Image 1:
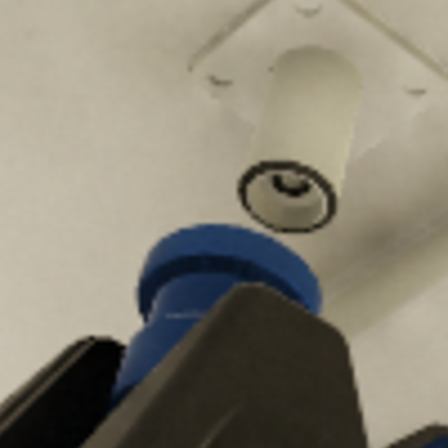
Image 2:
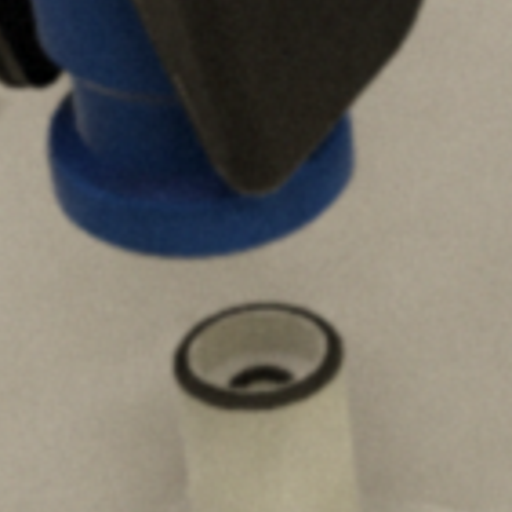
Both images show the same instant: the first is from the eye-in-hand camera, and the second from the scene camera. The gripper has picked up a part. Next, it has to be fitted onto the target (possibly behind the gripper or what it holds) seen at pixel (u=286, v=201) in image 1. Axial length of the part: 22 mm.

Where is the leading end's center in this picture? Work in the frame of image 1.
[232, 283]
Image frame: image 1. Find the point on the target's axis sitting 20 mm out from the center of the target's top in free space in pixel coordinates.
[239, 393]
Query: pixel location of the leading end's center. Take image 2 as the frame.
[204, 176]
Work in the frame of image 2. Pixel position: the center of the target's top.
[257, 350]
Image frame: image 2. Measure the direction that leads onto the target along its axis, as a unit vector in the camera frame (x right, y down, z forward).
[0.07, 0.79, 0.61]
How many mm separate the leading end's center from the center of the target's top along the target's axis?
8.6 mm
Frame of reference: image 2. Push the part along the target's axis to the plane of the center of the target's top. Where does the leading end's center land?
[222, 322]
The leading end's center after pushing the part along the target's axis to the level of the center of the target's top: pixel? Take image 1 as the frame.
[253, 206]
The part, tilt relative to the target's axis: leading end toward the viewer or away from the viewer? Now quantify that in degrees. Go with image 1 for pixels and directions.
0 deg
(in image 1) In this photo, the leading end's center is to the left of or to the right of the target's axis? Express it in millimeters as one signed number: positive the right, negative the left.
-2.6
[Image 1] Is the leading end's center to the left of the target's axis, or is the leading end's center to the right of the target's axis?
Left
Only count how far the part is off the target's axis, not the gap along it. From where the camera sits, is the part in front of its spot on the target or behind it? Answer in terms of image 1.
behind
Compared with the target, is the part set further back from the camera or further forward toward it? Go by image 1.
Further back
